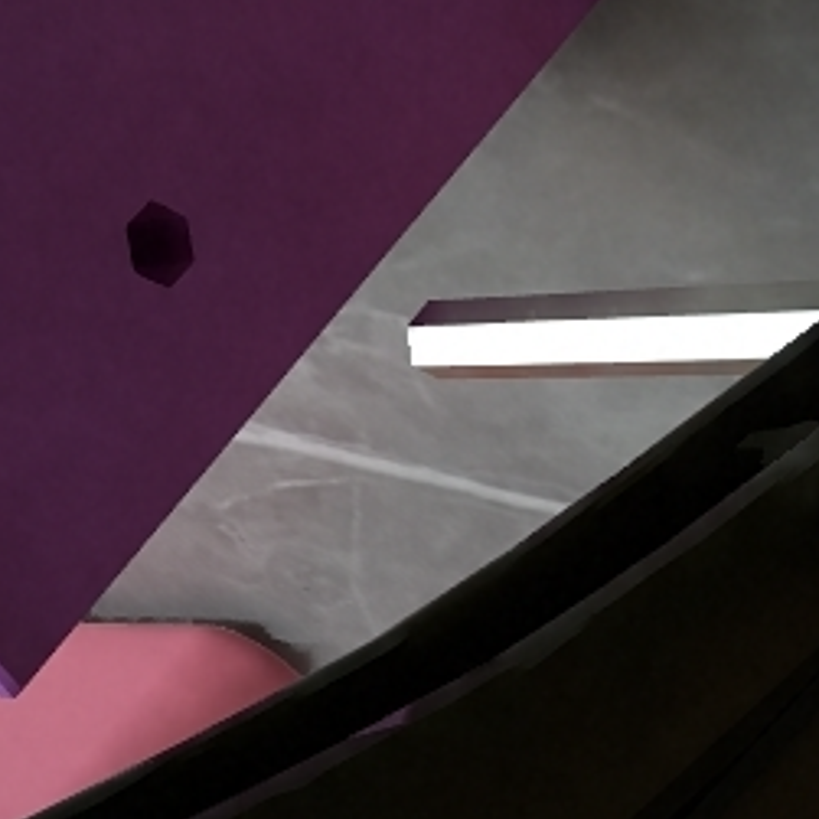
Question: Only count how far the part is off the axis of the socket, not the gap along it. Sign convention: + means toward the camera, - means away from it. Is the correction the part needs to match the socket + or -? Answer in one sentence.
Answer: The correction is -.
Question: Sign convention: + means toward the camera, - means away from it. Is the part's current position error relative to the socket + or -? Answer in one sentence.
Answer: The error is +.
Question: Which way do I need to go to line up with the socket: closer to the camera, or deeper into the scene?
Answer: Deeper into the scene.
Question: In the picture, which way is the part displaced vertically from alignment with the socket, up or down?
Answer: Down
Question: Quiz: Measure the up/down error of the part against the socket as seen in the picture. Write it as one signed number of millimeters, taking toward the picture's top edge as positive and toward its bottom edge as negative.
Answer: -7.1 mm
